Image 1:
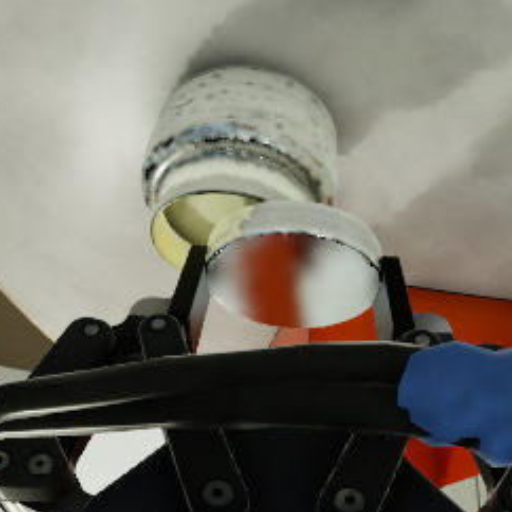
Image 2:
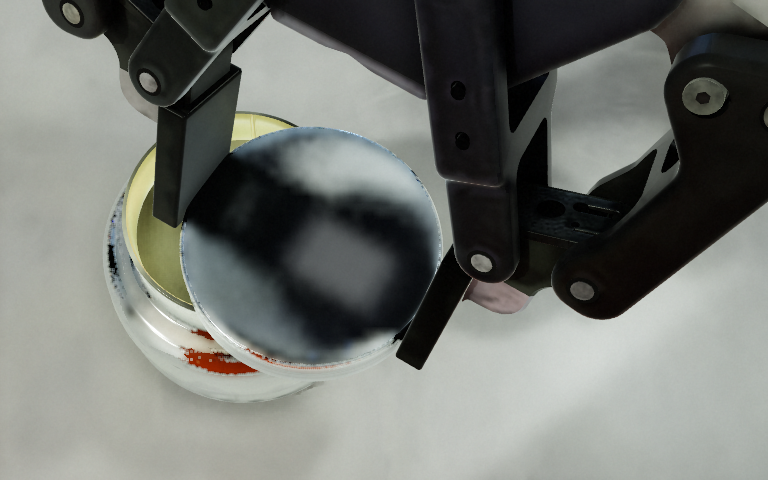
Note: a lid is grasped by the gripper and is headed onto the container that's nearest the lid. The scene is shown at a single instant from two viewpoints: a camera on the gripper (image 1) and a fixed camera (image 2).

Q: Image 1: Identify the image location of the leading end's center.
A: (294, 257)

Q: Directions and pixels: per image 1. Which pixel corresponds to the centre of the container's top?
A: (228, 246)

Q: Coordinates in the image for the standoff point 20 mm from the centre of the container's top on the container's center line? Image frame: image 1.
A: (221, 293)

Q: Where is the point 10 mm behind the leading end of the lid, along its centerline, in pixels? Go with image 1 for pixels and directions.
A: (292, 280)

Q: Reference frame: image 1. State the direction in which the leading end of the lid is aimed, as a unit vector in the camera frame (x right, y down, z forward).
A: [0.03, -0.69, 0.72]

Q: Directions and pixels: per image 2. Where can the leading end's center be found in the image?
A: (312, 258)

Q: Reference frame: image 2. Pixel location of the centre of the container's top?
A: (238, 208)

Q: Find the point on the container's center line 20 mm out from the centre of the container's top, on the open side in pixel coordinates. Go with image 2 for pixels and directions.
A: (232, 173)

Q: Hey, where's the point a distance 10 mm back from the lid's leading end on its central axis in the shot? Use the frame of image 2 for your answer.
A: (313, 243)

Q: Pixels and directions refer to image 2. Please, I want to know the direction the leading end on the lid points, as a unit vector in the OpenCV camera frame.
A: [-0.10, 0.38, 0.92]

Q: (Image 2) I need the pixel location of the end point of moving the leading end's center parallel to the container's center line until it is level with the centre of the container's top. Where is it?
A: (312, 260)

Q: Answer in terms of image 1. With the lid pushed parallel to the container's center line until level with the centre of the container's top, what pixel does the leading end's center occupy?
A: (294, 254)

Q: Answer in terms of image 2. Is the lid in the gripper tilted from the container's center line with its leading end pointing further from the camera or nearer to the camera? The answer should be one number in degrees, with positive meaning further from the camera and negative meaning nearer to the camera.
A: -1

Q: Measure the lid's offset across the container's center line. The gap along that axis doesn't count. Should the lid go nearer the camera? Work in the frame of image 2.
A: No

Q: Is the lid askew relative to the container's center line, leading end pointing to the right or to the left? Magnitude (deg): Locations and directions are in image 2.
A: 0°
